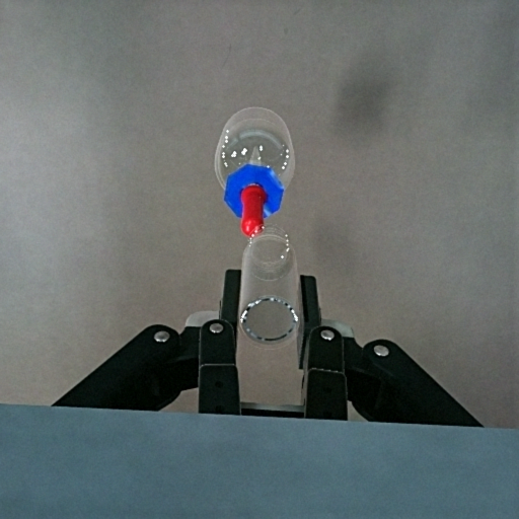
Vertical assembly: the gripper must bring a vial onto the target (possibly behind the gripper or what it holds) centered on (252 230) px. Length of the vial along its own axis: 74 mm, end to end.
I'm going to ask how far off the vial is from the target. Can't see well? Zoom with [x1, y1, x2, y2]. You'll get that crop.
[210, 210, 320, 320]
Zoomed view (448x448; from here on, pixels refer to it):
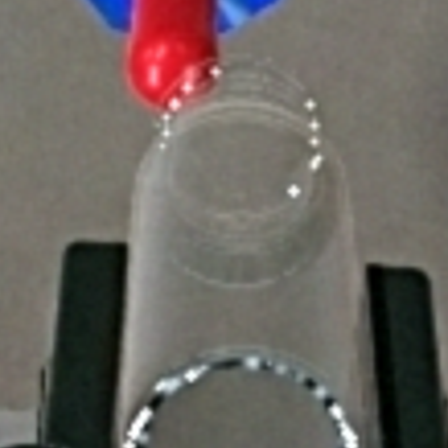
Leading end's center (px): (240,132)
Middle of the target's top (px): (172,84)
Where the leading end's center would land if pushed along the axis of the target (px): (240,108)
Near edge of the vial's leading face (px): (242,51)
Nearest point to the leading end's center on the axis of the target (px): (171,107)
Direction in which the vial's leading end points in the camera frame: [0.02, -0.48, 0.88]
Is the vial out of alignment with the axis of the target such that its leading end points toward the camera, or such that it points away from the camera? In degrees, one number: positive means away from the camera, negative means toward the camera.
+4
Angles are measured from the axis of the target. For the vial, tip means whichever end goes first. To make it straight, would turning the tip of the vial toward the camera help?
Yes
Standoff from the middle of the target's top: 6.3 mm
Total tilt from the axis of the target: 4°
